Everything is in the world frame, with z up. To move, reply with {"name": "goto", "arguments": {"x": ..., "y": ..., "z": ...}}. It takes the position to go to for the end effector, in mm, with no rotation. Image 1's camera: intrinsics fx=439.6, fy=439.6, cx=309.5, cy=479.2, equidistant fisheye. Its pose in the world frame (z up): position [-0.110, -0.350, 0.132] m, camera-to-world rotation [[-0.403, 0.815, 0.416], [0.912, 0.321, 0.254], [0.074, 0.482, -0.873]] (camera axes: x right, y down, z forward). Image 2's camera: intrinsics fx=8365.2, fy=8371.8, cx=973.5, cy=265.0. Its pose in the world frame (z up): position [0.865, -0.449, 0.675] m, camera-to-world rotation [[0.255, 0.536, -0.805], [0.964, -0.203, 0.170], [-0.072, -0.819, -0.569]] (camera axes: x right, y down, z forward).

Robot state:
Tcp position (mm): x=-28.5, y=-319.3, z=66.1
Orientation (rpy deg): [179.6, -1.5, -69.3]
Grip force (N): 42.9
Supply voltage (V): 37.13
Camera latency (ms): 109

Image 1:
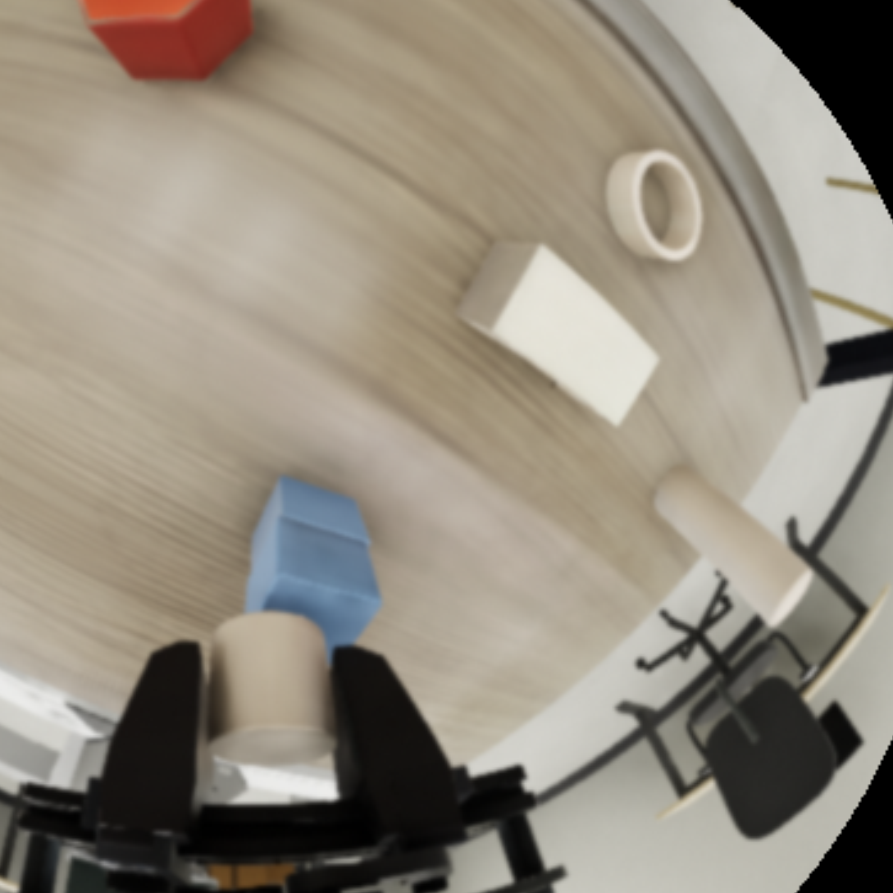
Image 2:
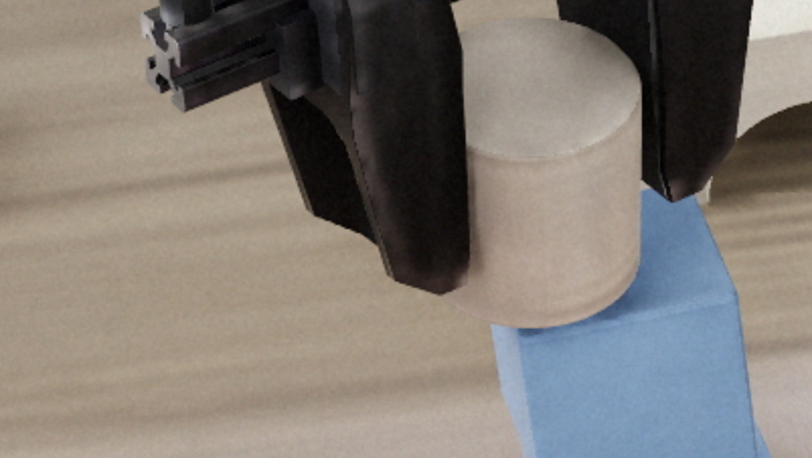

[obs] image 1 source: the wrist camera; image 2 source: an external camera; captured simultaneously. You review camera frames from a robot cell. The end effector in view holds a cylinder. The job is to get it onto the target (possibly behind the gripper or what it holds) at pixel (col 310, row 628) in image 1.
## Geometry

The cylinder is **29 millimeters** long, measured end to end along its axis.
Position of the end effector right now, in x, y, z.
x=-28.5, y=-319.3, z=66.1
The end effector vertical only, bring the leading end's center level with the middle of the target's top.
{"name": "goto", "arguments": {"x": -28.5, "y": -319.3, "z": 61.5}}
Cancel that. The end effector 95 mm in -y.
{"name": "goto", "arguments": {"x": -28.5, "y": -414.3, "z": 66.1}}
